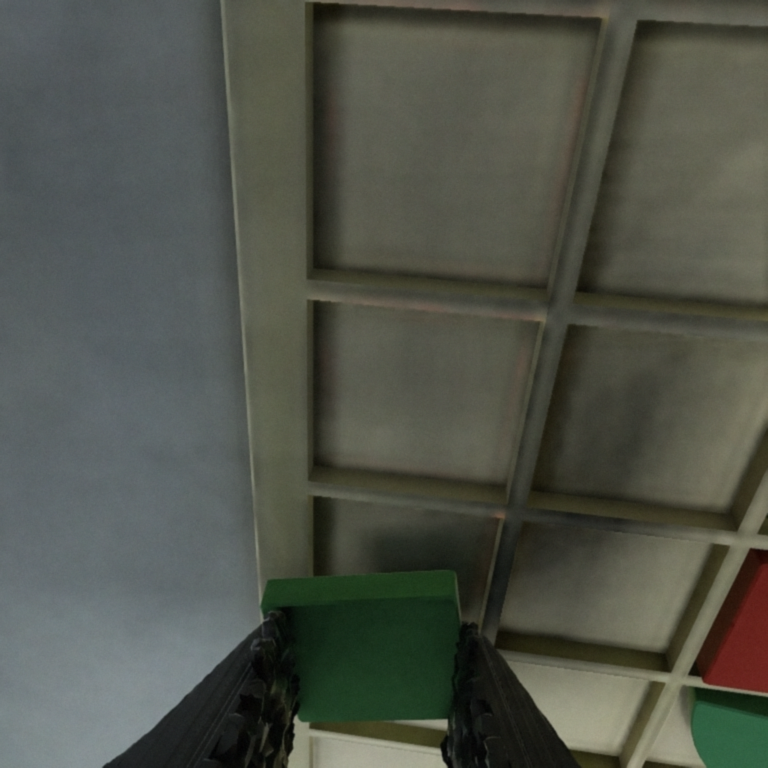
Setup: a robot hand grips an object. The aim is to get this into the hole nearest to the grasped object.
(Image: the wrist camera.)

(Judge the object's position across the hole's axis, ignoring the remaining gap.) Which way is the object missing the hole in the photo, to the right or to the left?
It's missing it to the left.
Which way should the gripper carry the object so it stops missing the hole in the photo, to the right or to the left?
It should carry it to the right.
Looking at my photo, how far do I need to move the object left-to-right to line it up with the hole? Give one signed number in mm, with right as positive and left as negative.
+2.2 mm
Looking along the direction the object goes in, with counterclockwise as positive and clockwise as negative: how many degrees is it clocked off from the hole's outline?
11°
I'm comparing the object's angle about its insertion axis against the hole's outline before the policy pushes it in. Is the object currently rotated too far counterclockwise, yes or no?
Yes.
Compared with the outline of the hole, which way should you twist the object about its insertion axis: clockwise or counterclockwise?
Twist it clockwise.
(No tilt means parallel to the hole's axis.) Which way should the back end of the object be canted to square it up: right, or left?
It should be canted left.
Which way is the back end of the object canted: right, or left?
It's canted right.
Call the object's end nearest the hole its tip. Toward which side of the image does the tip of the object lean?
Left
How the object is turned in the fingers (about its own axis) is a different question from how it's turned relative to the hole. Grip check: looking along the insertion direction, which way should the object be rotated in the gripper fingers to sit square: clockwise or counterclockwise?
Clockwise
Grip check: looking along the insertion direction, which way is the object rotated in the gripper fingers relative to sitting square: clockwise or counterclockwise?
Counterclockwise
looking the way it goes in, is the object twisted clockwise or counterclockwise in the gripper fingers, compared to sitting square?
counterclockwise
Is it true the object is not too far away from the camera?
No
